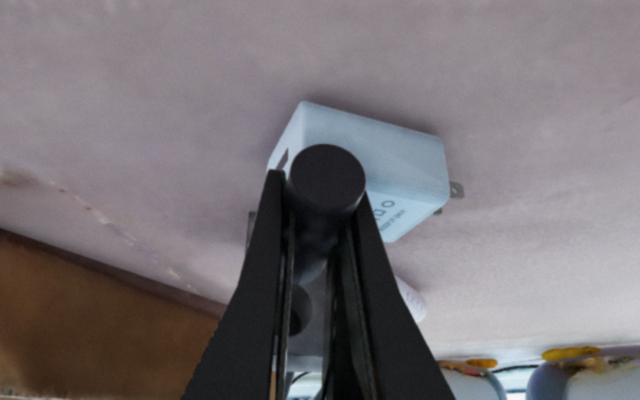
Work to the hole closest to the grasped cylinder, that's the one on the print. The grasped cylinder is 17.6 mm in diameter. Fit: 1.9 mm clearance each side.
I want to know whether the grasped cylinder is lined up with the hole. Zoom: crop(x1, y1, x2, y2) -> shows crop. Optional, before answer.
crop(150, 110, 420, 380)
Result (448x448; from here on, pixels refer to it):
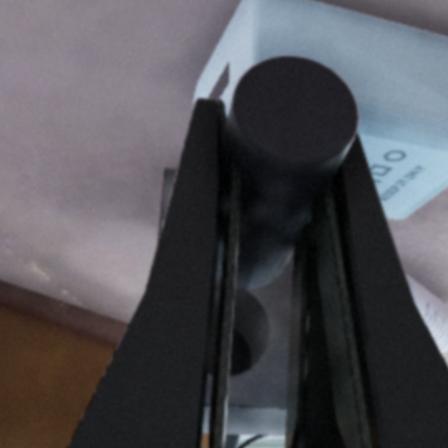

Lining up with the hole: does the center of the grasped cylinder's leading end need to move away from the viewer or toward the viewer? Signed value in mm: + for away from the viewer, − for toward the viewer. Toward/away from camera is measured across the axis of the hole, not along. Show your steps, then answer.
Leading end at [243, 246], hole at [223, 329]
Gap along the axis ≈ 34.7 mm
Pushed straight in, it lands at [224, 301]
Its miss has a component of 26.2 px away from the viewer
Scale that way ≈ 4.22 px/mm
Offset = 26.2 / 4.22 = 6.2 mm
Final answer: -6.2

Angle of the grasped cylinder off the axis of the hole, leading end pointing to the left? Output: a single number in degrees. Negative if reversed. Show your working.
Leading end at [243, 246]
50 mm back along its center line: [296, 109]
If it were straight, that would be at [292, 111]
The difference has a component of 2.8 px to the right
At about 7.37 px/mm, that's 2.8 / 7.37 = 0.4 mm
Its back end leans asin(0.4 / 50) = 0° that way
Final answer: 0

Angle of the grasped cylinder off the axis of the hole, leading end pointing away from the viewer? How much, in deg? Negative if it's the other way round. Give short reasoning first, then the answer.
If it were straight, the grasped cylinder would be seen about 23° from end-on
It's seen about 23° from end-on
Its back end leans 23 - 23 = 0°
Final answer: 0

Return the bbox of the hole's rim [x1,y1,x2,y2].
[177, 284, 269, 376]

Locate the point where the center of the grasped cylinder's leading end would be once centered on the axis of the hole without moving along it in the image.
[243, 279]
